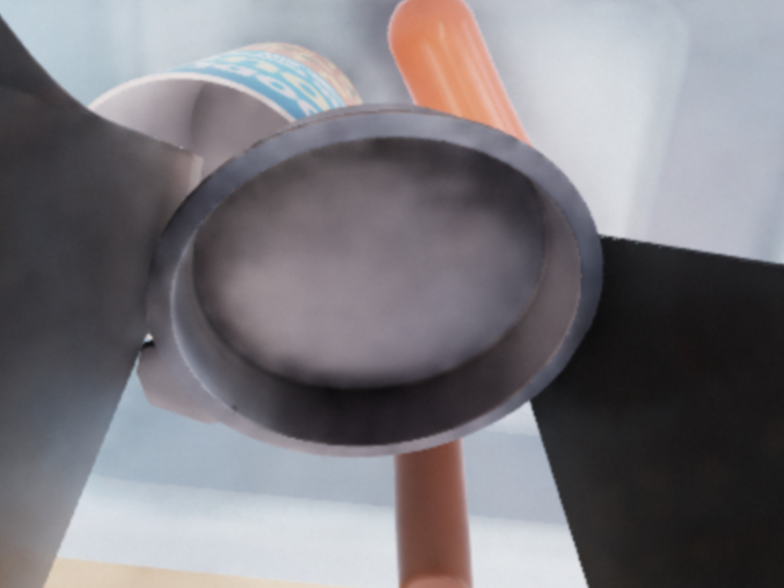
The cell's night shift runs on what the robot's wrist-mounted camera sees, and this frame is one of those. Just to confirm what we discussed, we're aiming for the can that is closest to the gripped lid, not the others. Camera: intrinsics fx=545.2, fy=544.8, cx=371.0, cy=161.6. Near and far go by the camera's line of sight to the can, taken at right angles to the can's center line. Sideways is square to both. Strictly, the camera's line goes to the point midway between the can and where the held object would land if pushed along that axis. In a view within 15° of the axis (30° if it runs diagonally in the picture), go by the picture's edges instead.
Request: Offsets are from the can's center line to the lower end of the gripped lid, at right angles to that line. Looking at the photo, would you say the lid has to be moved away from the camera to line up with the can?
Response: Yes

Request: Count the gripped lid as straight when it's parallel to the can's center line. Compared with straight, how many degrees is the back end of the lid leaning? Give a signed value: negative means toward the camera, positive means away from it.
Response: +8°

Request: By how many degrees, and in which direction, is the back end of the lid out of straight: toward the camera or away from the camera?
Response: 8°, away from the camera

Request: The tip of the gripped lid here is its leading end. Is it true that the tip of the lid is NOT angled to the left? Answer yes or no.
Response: no

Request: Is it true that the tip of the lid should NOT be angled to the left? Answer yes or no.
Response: yes

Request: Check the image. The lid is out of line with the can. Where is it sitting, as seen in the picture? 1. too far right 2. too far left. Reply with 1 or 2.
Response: 1

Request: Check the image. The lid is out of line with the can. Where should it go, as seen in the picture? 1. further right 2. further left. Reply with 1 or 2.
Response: 2
